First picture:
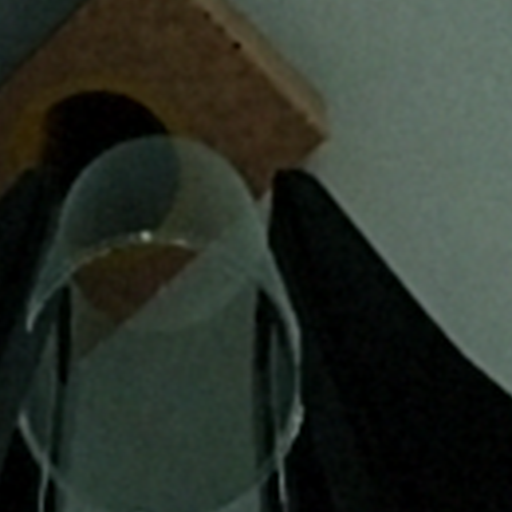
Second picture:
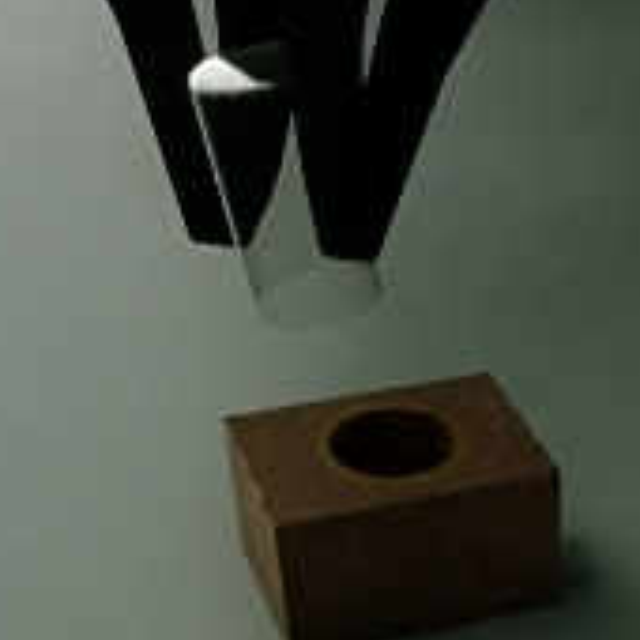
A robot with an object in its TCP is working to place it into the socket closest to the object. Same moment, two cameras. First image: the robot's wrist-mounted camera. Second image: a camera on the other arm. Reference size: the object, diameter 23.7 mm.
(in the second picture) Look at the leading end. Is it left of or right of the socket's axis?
left

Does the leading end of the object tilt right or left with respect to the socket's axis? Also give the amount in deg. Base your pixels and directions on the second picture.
right, 9°

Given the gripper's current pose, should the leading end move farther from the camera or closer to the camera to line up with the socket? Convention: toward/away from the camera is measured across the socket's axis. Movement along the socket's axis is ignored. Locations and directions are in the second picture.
closer

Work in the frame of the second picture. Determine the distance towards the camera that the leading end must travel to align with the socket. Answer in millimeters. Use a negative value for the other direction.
6.4

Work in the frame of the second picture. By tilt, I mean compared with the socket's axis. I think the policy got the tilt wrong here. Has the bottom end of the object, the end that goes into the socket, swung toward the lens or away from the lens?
toward

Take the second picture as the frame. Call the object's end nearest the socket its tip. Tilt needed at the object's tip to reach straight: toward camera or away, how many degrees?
Away, 2°
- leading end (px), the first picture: (159, 233)
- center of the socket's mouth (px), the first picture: (99, 171)
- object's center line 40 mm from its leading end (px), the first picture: (158, 378)
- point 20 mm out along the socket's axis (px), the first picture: (66, 212)
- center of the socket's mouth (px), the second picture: (392, 441)
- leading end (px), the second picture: (319, 298)
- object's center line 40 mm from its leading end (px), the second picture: (258, 70)
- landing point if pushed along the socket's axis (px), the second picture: (331, 426)
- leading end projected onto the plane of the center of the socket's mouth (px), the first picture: (186, 174)

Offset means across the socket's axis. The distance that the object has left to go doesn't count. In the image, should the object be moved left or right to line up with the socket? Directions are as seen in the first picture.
Left

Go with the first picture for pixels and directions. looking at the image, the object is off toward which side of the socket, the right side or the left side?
the right side
